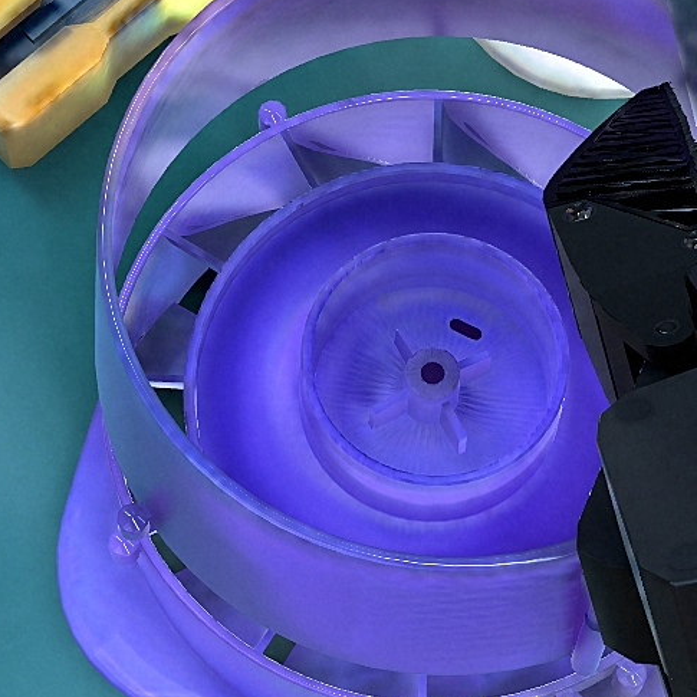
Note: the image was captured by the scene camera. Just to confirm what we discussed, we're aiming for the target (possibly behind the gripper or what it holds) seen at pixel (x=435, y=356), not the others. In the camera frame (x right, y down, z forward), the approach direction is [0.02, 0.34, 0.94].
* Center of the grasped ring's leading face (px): (442, 336)
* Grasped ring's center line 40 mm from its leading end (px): (451, 248)
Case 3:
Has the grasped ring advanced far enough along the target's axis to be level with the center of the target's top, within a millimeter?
No
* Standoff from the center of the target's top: 10.2 mm
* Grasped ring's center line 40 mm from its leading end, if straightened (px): (453, 254)
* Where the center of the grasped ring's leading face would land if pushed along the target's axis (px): (439, 355)
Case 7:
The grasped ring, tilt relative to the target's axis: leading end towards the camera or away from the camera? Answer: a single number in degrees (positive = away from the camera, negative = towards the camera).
-1
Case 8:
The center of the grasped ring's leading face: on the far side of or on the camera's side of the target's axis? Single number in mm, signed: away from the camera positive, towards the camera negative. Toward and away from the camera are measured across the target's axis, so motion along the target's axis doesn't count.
0.3
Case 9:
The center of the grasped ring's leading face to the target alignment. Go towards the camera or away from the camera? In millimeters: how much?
Towards, 0.3 mm
